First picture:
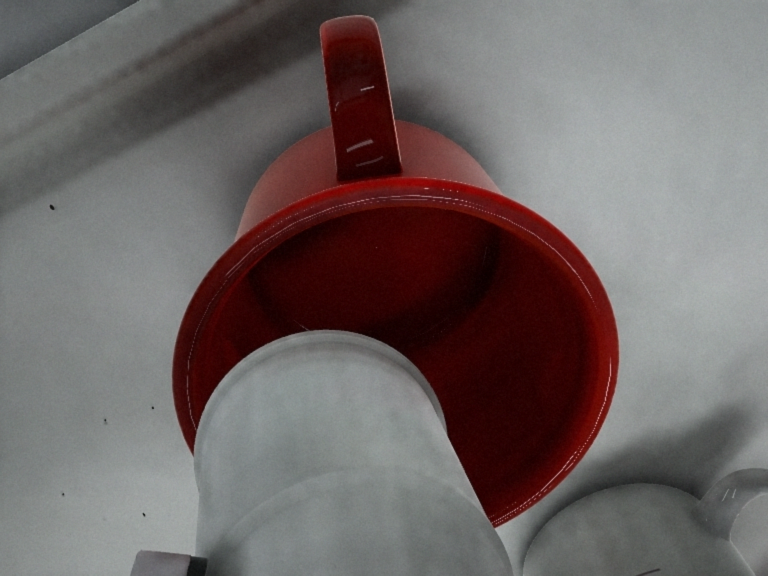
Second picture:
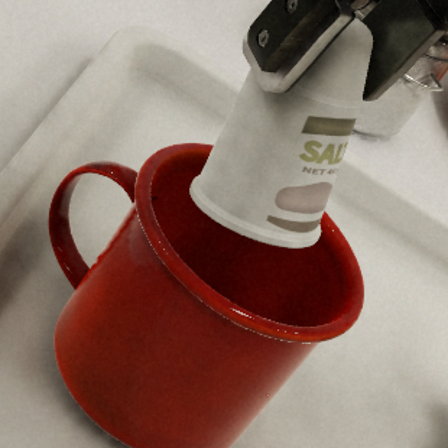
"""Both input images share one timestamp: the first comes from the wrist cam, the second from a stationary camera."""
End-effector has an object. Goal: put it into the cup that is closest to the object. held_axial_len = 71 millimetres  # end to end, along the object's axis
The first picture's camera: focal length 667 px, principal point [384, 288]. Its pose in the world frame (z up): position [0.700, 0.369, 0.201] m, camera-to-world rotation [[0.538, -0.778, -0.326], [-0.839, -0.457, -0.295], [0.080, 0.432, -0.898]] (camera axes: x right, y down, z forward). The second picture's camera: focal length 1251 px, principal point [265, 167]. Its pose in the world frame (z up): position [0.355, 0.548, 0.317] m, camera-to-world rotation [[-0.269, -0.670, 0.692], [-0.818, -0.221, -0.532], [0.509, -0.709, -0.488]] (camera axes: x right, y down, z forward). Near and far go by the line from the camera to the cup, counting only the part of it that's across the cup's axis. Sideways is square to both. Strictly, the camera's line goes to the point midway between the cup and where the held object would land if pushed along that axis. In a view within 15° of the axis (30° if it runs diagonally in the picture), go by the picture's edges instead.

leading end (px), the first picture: [323, 450]
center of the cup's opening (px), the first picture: [401, 398]
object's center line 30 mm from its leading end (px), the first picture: [341, 538]
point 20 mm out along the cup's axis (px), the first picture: [413, 463]
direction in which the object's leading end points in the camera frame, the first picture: [-0.17, -0.17, 0.97]
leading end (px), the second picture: [254, 213]
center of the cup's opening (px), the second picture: [257, 234]
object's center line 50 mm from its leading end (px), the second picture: [310, 76]
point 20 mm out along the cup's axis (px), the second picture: [287, 194]
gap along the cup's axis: 15 mm
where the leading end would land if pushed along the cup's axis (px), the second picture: [231, 244]
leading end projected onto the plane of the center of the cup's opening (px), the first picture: [323, 401]
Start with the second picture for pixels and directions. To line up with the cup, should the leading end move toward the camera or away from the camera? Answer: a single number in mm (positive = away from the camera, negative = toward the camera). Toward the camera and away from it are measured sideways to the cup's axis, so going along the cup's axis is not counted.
15
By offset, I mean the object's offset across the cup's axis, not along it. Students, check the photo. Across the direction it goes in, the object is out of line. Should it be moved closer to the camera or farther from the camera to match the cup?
Farther
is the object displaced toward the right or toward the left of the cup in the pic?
toward the left
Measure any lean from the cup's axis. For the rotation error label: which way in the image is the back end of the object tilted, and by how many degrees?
Left, 12.9°
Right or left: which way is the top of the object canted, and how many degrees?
Left, 12.9 degrees
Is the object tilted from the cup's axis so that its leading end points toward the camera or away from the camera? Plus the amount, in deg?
toward, 10.1 deg
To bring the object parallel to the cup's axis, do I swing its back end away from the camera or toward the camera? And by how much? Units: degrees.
toward, 10.1 deg
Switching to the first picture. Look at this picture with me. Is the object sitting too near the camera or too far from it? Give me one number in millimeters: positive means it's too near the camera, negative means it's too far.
+1 mm
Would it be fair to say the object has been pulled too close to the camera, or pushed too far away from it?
pulled
